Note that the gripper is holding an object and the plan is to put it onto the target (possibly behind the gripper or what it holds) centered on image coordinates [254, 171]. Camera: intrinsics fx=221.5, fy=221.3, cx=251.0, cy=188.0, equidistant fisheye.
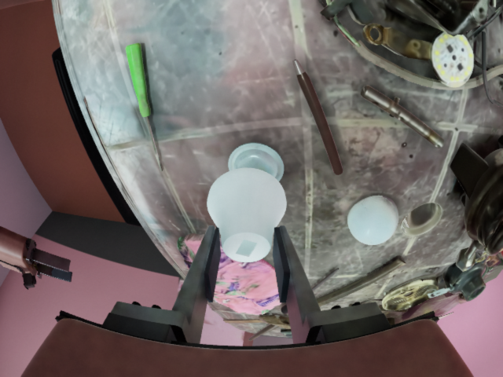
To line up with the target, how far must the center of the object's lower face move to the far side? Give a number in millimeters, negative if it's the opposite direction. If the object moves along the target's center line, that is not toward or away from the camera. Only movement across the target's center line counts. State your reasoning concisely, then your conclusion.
Leading end at (246, 200), target at (254, 171)
Gap along the axis ≈ 36.6 mm
Pushed straight on, it lands at (253, 172)
Its miss has a component of 0.8 px to the far side
Scale that way ≈ 0.91 px/mm
Offset = 0.8 / 0.91 = 0.9 mm
Answer: -0.9
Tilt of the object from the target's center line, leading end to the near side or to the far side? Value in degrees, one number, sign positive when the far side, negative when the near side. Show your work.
Leading end at (246, 200)
30 mm back along its center line: (246, 228)
If it were straight, that would be at (239, 231)
The difference has a component of 3.6 px to the near side
At about 0.94 px/mm, that's 3.6 / 0.94 = 3.8 mm
Its rear end leans asin(3.8 / 30) = 7° that way, so its leading end points to the far side
Answer: 7
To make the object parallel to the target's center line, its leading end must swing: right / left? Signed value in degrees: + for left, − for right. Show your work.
Leading end at (246, 200)
30 mm back along its center line: (246, 228)
If it were straight, that would be at (239, 231)
The difference has a component of 6.7 px right
At about 1.53 px/mm, that's 6.7 / 1.53 = 4.4 mm
Its rear end leans asin(4.4 / 30) = 8° that way, so its leading end points left
Answer: -8
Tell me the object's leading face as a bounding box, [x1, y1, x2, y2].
[209, 166, 284, 227]
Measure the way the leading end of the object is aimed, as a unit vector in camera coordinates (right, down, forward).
[-0.01, -0.57, 0.82]
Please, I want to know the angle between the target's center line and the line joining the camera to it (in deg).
37°
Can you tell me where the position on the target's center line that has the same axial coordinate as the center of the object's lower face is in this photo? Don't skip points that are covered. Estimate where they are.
(247, 199)
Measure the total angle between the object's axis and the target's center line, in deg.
11°
